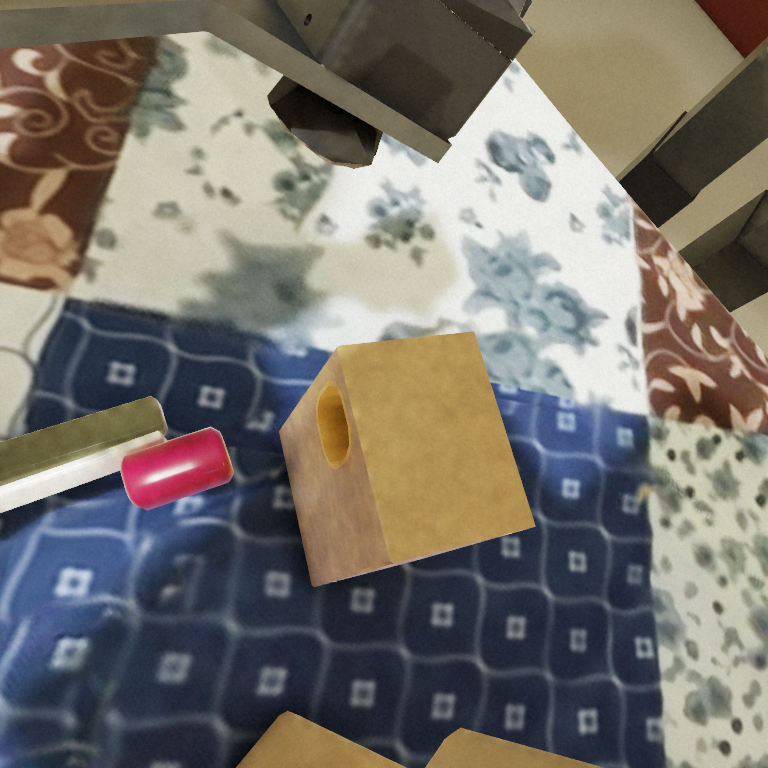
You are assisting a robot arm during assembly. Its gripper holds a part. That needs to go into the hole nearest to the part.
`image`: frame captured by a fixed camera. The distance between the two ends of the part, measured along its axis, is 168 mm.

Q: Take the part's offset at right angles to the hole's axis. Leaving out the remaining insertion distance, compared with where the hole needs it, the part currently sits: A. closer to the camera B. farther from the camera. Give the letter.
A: A
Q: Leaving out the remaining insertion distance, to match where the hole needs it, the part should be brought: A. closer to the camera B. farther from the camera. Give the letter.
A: B
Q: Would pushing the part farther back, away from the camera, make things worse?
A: No
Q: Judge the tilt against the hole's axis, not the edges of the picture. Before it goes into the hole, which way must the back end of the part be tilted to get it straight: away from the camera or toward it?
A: The back end must be tilted 11° toward the camera.
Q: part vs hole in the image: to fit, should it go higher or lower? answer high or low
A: high
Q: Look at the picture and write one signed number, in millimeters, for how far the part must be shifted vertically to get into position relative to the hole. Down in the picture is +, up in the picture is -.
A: -2.1 mm
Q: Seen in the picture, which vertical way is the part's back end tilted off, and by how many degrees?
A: Down, 9°
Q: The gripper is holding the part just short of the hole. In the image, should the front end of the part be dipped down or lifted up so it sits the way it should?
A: down
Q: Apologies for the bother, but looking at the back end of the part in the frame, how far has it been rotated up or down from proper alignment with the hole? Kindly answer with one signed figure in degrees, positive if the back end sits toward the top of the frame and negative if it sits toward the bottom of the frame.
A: -9°
